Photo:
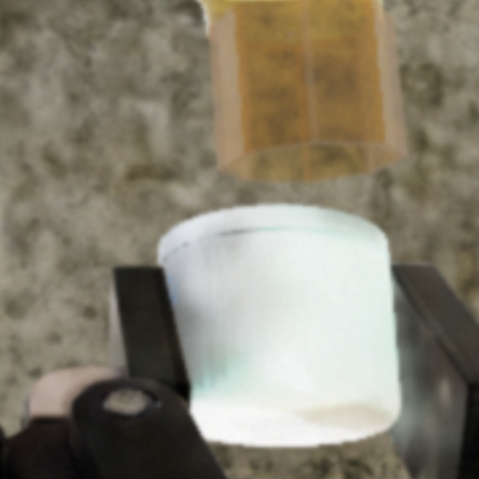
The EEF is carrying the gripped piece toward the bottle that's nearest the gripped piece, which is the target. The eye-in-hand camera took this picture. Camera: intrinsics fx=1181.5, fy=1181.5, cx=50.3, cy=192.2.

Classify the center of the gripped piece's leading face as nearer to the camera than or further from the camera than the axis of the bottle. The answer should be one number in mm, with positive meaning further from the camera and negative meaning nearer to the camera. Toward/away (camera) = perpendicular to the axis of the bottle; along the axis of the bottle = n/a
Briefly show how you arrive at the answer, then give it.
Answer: Leading end at [270, 248], bottle at [311, 164]
Gap along the axis ≈ 12.4 mm
Pushed straight on, it lands at [263, 162]
Its miss has a component of 5.9 px nearer to the camera
Scale that way ≈ 1.52 px/mm
Offset = 5.9 / 1.52 = 3.9 mm
Answer: -3.9

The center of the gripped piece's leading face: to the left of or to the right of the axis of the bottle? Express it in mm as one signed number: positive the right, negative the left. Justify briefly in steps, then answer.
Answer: Leading end at [270, 248], bottle at [311, 164]
Gap along the axis ≈ 12.4 mm
Pushed straight on, it lands at [263, 162]
Its miss has a component of 47.1 px to the left
Scale that way ≈ 7.11 px/mm
Offset = 47.1 / 7.11 = 6.6 mm
Answer: -6.6

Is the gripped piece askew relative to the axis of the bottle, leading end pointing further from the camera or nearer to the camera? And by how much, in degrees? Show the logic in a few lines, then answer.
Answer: If it were straight, the gripped piece would be seen about 81° from end-on
It's seen about 68° from end-on
Its rear end leans 81 - 68 = 13° nearer to the camera, so its leading end points further from the camera
Answer: Further, 13°

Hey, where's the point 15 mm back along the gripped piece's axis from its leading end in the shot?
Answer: [273, 351]

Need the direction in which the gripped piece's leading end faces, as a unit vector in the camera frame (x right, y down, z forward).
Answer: [0.05, -0.91, 0.42]
